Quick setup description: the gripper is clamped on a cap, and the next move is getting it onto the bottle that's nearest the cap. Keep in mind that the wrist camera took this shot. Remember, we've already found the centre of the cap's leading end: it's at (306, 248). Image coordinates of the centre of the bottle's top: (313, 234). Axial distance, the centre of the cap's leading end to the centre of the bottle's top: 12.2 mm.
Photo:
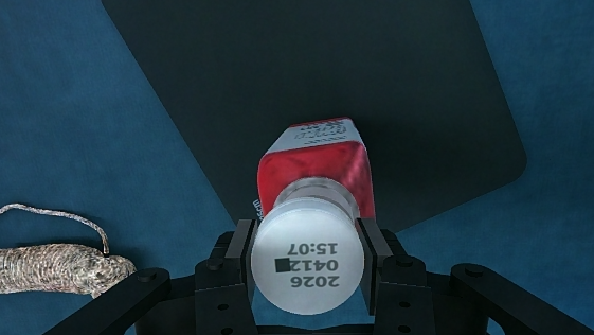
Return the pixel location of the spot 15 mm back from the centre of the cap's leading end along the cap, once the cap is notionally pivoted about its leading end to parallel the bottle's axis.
(303, 265)
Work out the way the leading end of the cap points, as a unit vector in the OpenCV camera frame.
[0.00, -0.26, 0.97]
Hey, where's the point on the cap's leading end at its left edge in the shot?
(254, 241)
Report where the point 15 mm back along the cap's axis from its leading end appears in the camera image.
(307, 262)
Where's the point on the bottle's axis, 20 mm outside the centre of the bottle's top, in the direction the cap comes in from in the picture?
(311, 255)
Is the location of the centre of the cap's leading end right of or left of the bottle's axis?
left
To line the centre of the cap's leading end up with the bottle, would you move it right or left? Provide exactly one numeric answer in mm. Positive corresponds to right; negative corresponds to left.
2.1
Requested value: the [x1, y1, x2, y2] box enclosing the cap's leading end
[254, 196, 358, 296]
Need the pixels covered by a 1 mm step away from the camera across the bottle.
2.3
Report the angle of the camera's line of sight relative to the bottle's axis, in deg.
22 deg
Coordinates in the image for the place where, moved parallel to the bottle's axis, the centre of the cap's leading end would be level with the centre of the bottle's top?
(308, 236)
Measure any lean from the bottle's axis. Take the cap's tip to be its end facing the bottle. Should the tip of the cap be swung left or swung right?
It should be swung right.
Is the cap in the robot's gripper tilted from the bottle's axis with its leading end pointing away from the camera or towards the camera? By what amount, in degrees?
away, 5 deg
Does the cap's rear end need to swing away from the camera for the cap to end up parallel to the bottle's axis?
yes
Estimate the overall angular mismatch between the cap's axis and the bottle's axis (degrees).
7 deg
